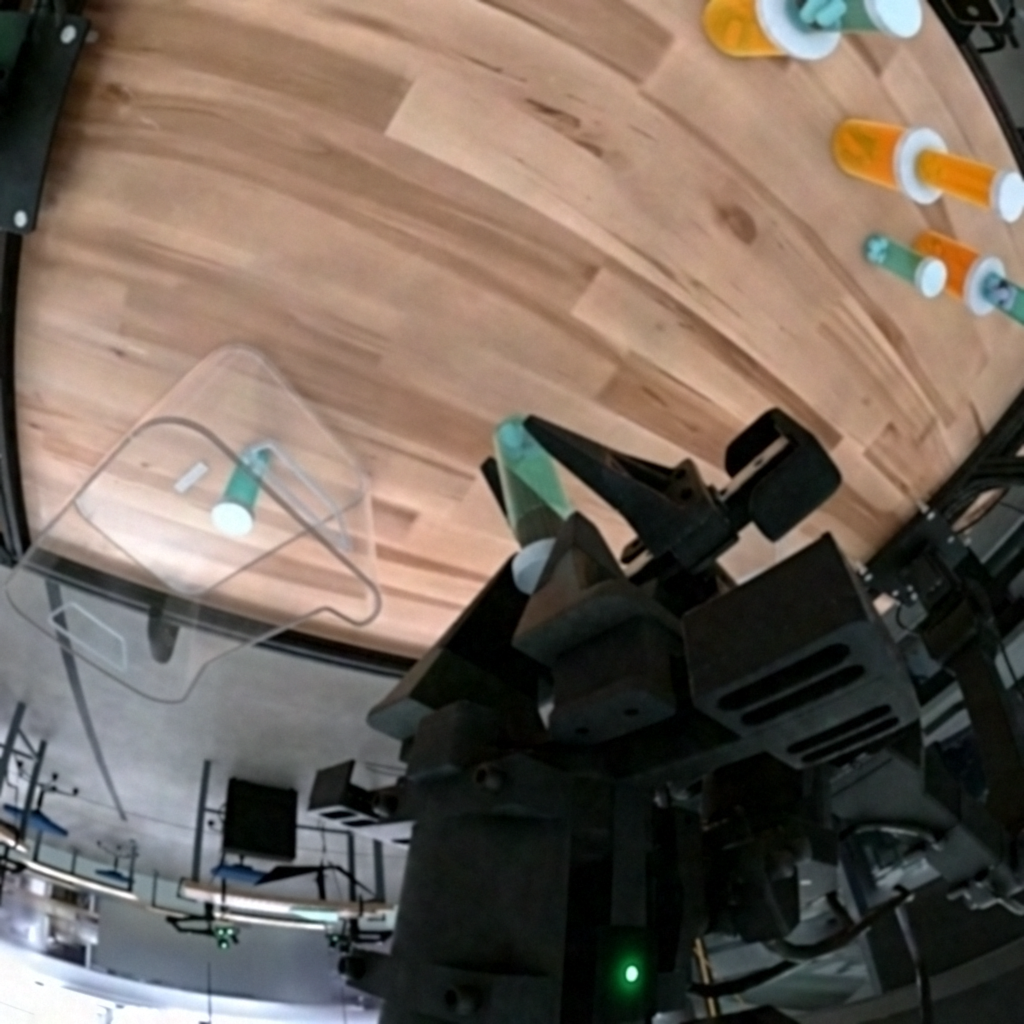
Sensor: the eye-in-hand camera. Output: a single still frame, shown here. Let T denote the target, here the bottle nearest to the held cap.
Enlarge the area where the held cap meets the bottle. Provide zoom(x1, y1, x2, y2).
zoom(500, 480, 630, 610)
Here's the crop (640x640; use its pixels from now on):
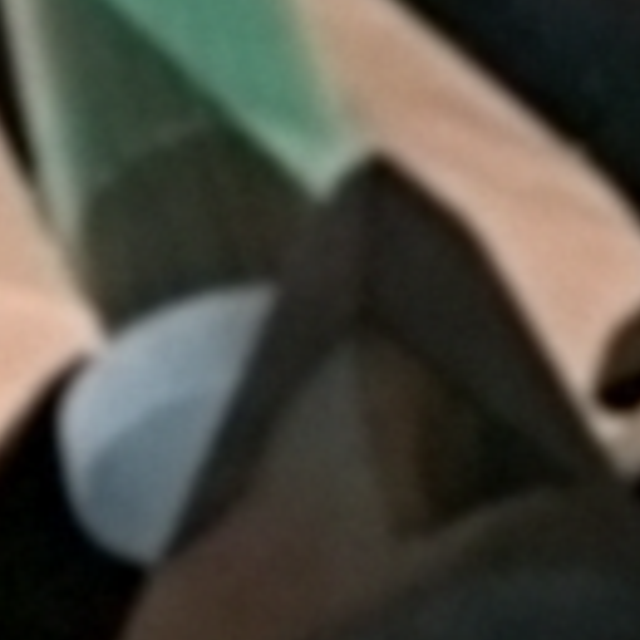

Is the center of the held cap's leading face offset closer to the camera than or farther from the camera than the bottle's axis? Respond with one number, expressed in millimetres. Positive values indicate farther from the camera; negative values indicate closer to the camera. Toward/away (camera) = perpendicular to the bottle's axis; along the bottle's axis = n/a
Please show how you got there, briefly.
Leading end at (252, 397), bottle at (216, 236)
Gap along the axis ≈ 13.5 mm
Pushed straight on, it lands at (216, 261)
Its miss has a component of 24.3 px farther from the camera
Scale that way ≈ 9.67 px/mm
Offset = 24.3 / 9.67 = 2.5 mm
=> +2.5

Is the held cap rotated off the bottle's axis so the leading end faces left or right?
right

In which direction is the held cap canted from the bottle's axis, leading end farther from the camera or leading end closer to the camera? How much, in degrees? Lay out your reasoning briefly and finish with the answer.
Leading end at (252, 397)
10 mm back along its center line: (274, 520)
If it were straight, that would be at (281, 507)
The difference has a component of 12.7 px farther from the camera
At about 9.27 px/mm, that's 12.7 / 9.27 = 1.4 mm
Its rear end leans asin(1.4 / 10) = 8° that way, so its leading end points closer to the camera
=> 8° closer

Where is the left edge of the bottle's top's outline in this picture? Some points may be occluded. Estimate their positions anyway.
(62, 278)

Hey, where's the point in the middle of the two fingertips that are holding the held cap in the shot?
(242, 283)

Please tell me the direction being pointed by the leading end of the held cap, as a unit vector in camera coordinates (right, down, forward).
[-0.11, -0.77, 0.63]
